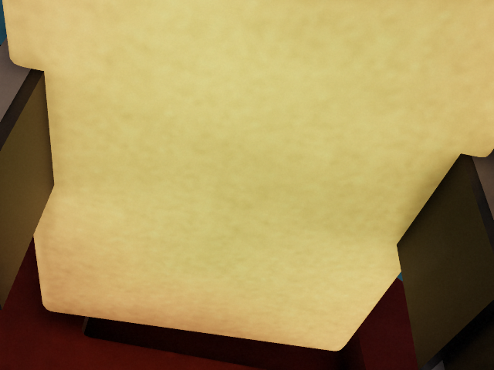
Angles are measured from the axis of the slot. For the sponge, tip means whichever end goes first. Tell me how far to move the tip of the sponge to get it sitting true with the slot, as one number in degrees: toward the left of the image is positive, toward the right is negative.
2.1°

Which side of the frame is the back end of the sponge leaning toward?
Left

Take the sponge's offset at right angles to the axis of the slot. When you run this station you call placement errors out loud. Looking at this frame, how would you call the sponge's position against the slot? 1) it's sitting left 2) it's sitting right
1

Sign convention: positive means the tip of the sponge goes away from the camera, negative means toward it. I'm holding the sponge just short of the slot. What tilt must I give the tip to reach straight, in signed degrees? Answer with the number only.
-14.6

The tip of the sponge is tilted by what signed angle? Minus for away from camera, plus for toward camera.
-14.6°
